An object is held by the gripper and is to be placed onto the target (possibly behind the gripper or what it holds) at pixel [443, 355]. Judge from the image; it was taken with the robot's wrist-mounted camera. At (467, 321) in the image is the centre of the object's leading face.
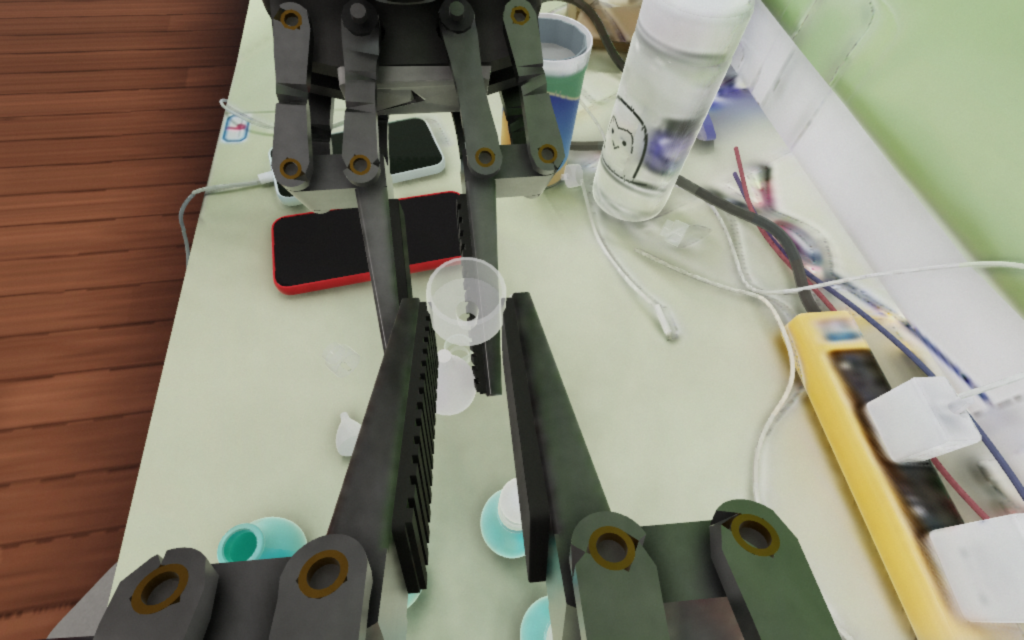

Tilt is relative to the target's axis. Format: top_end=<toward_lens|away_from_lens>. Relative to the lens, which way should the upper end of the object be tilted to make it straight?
top_end=away_from_lens

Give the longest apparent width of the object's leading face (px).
20

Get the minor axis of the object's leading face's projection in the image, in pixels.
18

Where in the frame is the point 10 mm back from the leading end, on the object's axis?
(466, 303)

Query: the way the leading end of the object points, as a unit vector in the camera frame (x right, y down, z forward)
[-0.07, 0.45, 0.89]

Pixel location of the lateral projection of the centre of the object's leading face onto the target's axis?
(439, 320)

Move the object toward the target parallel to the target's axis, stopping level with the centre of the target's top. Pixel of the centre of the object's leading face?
(468, 356)
